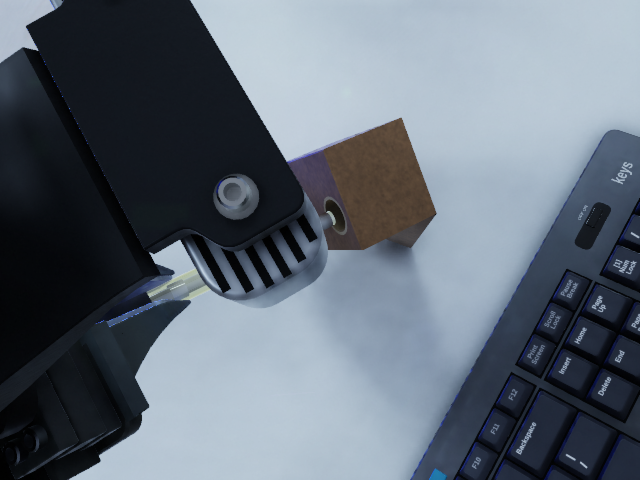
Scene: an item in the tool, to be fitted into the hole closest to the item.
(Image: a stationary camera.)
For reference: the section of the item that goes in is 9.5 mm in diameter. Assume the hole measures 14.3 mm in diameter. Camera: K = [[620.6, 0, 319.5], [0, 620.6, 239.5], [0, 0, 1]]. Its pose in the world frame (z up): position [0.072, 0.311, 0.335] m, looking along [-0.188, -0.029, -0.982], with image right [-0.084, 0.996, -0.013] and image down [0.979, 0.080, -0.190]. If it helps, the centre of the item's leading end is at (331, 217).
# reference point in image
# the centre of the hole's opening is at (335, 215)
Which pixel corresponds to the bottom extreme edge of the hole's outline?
(342, 231)

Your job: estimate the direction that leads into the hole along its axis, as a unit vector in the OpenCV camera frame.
[0.83, -0.40, 0.38]

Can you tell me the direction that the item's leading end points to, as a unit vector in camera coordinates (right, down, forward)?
[0.83, -0.40, 0.39]

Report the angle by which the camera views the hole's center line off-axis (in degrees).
65 degrees

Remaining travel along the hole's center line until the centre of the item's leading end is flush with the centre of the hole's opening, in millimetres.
2.1 mm

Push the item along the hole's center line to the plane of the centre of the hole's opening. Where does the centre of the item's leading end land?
(335, 216)

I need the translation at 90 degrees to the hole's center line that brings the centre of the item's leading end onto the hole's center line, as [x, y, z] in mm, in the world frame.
[-0.1, -0.1, -0.1]

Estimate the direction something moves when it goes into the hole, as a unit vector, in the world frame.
[-0.53, 0.79, -0.31]

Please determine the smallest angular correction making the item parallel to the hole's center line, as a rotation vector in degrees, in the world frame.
[0, 0, -1]
